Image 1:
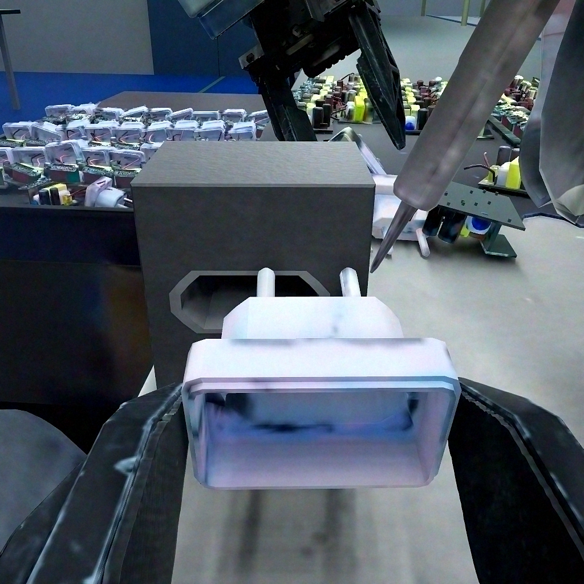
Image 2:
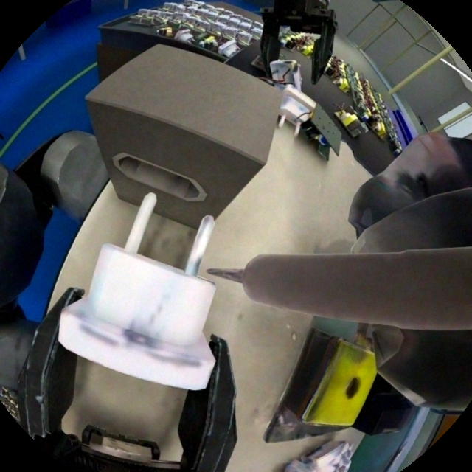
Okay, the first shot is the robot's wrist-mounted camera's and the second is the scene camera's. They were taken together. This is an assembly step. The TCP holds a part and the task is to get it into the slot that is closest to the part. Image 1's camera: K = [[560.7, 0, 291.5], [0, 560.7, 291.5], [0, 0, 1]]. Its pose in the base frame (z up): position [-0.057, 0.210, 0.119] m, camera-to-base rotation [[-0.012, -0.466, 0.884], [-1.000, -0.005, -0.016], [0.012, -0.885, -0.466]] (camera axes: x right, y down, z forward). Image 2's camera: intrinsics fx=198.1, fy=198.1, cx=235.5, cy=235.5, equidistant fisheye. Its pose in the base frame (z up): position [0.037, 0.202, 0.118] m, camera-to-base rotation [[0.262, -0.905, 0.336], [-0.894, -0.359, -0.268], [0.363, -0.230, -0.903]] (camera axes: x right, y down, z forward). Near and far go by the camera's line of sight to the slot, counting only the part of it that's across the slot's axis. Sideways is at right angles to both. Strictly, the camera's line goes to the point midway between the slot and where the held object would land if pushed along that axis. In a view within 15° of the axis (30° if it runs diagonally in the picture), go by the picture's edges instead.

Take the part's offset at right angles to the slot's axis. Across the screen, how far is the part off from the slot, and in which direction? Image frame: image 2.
11.7 mm to the right

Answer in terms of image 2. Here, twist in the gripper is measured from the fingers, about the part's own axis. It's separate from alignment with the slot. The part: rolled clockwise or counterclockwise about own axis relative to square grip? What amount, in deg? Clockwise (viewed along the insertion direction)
2° counterclockwise

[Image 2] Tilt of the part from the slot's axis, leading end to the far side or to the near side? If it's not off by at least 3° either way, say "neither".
Near side

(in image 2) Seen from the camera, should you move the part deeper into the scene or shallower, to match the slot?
Deeper

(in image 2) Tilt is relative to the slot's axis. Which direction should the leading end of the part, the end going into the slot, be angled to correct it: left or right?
right

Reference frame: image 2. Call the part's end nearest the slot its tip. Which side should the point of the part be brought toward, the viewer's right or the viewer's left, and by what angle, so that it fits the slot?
The viewer's right, 2°
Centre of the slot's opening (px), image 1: (250, 302)
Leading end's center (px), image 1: (307, 271)
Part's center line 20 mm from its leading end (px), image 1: (311, 327)
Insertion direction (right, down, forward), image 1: [-0.01, -0.47, 0.88]
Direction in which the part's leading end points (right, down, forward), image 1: [-0.02, -0.61, 0.79]
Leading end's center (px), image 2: (181, 204)
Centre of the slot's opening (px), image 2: (157, 178)
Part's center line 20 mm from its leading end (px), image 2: (158, 268)
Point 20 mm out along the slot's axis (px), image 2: (135, 222)
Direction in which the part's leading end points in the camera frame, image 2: [0.31, -0.93, 0.18]
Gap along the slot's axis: 13.6 mm
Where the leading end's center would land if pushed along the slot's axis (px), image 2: (197, 170)
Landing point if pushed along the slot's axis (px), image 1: (305, 247)
